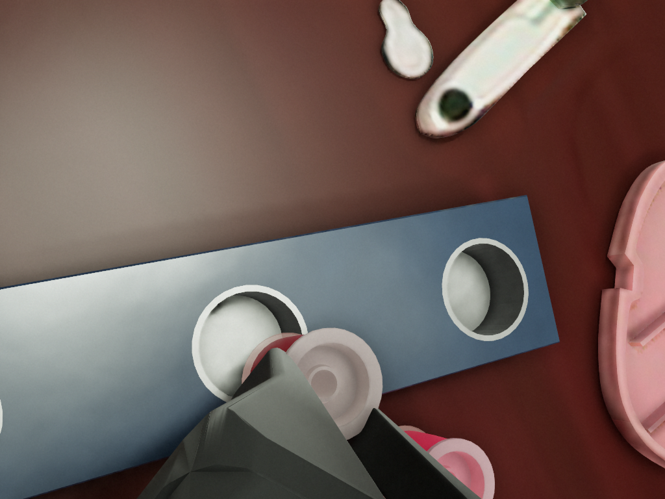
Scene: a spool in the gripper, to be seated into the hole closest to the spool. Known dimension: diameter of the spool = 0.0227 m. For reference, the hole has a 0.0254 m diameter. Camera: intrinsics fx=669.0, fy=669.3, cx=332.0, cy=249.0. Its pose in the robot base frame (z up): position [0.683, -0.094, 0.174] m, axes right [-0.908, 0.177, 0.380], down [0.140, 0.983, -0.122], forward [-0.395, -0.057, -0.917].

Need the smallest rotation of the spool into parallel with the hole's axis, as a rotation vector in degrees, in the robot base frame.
[-2, 1, 0]
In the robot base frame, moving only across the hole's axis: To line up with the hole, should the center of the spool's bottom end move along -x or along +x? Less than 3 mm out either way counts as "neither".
+x
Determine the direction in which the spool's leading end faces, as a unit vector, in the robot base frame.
[0.01, 0.03, -1.00]
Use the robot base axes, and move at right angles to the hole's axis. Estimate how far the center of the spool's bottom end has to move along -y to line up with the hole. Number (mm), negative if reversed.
9.9
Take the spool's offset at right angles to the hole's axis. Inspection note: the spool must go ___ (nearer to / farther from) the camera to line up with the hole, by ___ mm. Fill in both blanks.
Nearer to, 9.3 mm
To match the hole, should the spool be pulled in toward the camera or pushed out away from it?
Pulled in
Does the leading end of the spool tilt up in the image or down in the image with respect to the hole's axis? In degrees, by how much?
down, 2 degrees
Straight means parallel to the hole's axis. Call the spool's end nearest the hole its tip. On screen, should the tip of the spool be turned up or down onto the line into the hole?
up
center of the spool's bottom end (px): (287, 381)
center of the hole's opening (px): (252, 345)
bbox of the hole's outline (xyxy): [198, 291, 303, 399]
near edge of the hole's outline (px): (199, 338)
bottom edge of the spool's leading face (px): (282, 430)
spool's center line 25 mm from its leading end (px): (327, 384)
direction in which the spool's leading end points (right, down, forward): [-0.38, 0.15, 0.91]
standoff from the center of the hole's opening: 1.4 mm
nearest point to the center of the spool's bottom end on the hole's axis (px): (254, 345)
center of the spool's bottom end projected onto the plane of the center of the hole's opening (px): (285, 380)
